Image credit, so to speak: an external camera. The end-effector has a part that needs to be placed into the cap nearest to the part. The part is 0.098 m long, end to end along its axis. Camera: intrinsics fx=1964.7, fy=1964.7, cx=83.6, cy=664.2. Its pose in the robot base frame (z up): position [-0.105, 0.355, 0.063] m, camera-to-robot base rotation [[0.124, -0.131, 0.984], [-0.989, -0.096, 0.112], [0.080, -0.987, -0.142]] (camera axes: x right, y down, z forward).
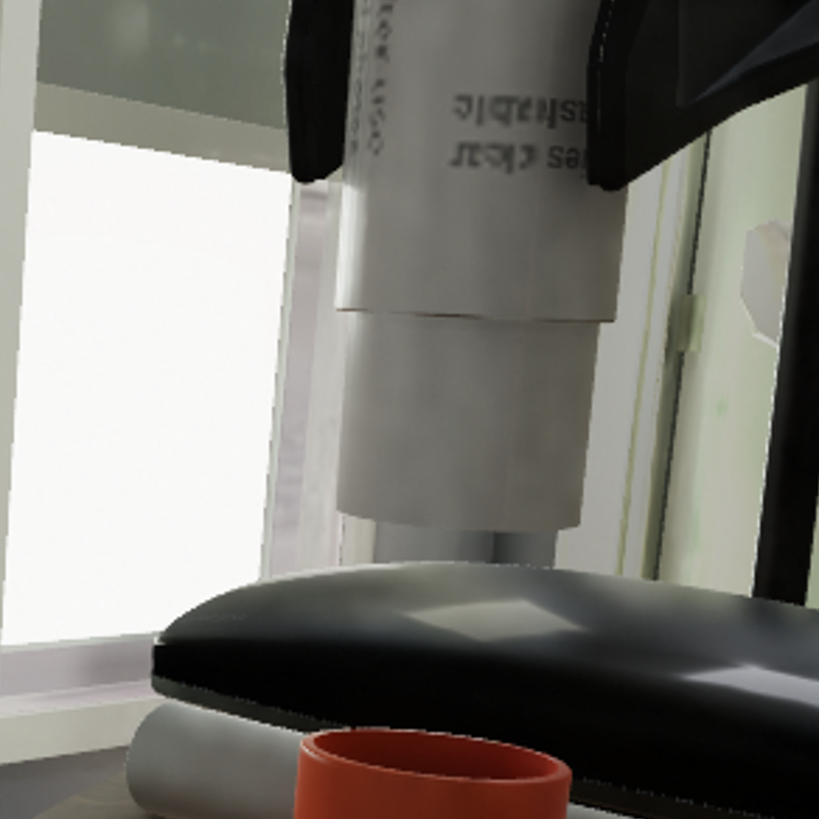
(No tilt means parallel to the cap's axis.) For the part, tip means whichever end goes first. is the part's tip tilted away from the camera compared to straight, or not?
yes

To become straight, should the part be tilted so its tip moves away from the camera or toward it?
It should be tilted so its tip moves toward the camera.

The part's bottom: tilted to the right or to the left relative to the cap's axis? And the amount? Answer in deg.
1.4 deg right

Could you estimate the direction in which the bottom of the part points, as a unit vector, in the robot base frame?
[0.06, -0.03, -1.00]

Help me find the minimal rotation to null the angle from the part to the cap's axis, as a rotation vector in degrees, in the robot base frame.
[2, 3, 0]

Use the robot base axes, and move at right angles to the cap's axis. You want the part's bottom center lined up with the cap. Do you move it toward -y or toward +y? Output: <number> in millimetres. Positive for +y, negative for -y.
-0.3

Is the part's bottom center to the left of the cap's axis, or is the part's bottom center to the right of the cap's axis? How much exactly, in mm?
0.4 mm left

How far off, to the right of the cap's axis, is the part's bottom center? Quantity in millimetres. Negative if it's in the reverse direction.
-0.4
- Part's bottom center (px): (456, 515)
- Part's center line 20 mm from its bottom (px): (473, 306)
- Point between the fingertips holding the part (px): (456, 117)
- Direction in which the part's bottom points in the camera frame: [-0.04, 0.98, 0.20]
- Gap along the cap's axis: 23.6 mm
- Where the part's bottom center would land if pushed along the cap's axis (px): (431, 752)
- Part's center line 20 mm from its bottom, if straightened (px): (478, 307)
